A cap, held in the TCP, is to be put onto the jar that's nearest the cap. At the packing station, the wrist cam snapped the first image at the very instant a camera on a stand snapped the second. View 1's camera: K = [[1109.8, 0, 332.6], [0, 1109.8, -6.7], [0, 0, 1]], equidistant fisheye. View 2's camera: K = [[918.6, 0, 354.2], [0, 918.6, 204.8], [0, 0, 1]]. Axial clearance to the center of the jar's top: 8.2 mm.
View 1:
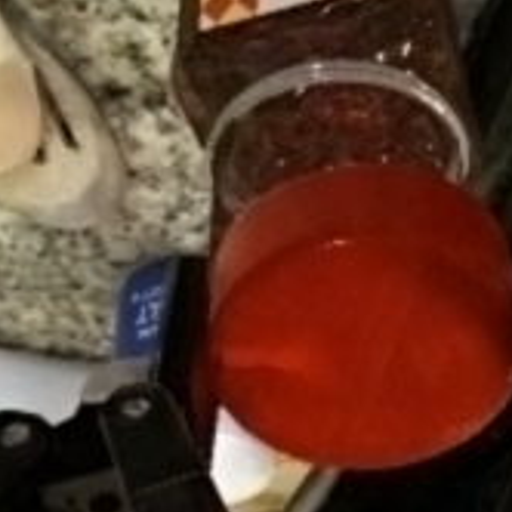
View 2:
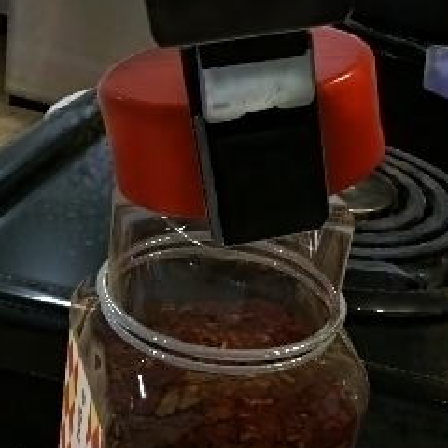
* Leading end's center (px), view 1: (363, 288)
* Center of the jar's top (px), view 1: (342, 249)

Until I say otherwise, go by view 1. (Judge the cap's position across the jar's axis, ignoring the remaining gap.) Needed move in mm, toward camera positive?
2.1 mm

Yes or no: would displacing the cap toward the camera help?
Yes
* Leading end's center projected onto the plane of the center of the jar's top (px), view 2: (245, 196)
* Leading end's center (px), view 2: (251, 160)
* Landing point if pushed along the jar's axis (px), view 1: (360, 254)

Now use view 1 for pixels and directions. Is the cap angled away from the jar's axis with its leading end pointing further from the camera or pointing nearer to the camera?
Further
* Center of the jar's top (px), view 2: (236, 201)
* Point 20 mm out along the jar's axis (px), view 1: (347, 335)
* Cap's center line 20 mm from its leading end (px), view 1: (367, 358)
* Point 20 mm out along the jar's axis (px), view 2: (250, 112)

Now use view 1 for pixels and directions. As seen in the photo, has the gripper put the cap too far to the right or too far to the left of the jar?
It has put it too far to the right.

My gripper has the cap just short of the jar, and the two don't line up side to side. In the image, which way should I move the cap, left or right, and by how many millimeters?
Left, 3.4 mm

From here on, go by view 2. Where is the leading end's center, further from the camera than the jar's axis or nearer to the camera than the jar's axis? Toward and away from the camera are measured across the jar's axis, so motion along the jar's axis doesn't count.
Further

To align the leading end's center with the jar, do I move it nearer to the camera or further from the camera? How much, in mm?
Nearer, 3.6 mm
